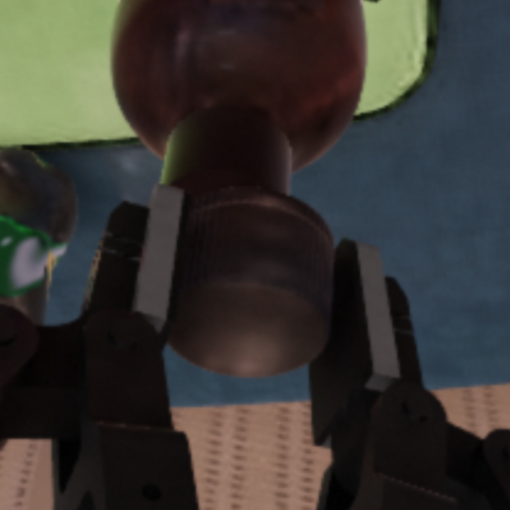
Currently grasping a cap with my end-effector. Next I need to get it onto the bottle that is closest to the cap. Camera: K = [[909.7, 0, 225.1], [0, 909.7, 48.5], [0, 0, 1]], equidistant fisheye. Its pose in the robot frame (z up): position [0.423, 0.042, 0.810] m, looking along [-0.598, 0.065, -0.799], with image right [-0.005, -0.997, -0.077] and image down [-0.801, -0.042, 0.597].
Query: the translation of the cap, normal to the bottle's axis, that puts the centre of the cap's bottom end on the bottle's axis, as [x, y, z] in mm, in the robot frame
[-2.1, 6.7, 0.0]
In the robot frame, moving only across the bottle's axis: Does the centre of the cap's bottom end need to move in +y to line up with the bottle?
yes
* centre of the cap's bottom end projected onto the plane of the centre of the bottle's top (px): (254,212)
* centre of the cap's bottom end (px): (252,242)
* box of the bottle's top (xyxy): [155, 170, 289, 259]
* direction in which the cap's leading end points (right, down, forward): [0.09, -0.60, 0.80]
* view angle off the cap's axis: 49.1 degrees
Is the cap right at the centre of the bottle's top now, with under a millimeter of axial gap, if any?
no
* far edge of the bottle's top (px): (218,260)
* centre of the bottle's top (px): (221,217)
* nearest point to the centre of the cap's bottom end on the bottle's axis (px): (218,247)
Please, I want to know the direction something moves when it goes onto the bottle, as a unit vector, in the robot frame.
[0.00, 0.00, -1.00]
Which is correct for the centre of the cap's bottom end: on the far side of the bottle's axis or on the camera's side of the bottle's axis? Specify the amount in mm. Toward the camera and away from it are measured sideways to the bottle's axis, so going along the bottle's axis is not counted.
camera's side, 2.5 mm
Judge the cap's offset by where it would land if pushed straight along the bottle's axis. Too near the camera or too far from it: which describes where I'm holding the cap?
Too near the camera.
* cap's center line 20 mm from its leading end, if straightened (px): (246,322)
